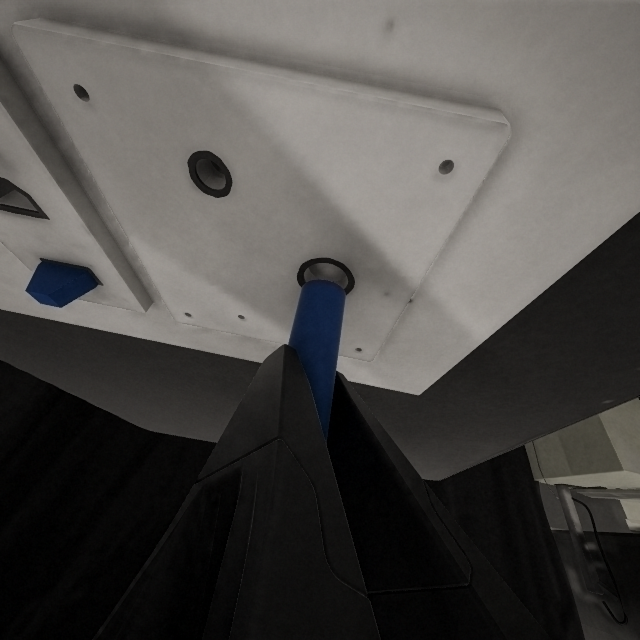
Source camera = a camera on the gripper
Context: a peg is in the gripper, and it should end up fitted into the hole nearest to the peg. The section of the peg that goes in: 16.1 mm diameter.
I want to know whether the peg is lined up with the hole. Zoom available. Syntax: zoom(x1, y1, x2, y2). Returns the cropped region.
zoom(230, 220, 420, 410)
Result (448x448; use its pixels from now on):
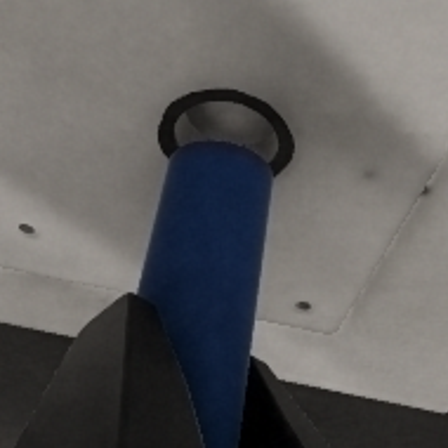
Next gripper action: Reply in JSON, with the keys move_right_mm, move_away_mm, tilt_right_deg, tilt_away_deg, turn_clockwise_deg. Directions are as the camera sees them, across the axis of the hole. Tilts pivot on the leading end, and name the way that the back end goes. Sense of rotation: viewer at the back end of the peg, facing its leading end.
{"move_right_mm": -0.2, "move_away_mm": 2.3, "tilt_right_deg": -1, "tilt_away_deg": -6, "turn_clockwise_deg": 0}
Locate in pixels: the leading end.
[220, 171]
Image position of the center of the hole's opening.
[225, 142]
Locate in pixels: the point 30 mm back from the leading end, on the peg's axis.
[185, 361]
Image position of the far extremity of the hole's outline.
[218, 176]
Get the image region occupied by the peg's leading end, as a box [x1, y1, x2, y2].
[168, 136, 273, 202]
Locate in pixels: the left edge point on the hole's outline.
[173, 130]
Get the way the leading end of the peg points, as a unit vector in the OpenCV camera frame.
[0.16, -0.85, 0.50]
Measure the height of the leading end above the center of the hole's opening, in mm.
8.6 mm
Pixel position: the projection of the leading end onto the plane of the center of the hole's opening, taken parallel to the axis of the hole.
[229, 132]
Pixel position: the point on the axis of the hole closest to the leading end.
[216, 181]
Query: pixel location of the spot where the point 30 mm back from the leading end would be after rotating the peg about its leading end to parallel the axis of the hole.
[181, 351]
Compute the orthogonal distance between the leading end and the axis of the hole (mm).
2.4 mm
